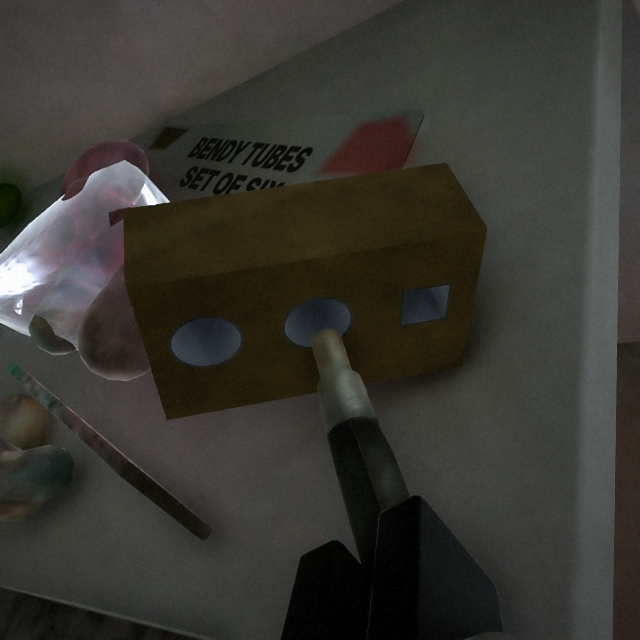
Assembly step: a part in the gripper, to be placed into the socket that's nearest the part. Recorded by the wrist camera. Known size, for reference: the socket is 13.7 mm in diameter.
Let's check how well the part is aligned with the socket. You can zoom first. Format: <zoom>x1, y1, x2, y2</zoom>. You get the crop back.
<zoom>210, 240, 420, 450</zoom>
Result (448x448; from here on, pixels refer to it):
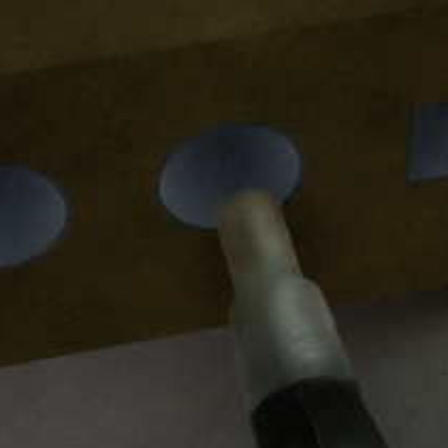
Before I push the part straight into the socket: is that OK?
No. Swing the part's tail end 4 deg closer to the camera, pivoting on its leading end. Then slide it straight in.
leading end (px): [246, 209]
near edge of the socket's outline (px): [215, 129]
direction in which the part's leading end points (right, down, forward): [-0.23, -0.73, 0.64]
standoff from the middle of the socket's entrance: 4 mm
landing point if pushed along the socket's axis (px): [236, 176]
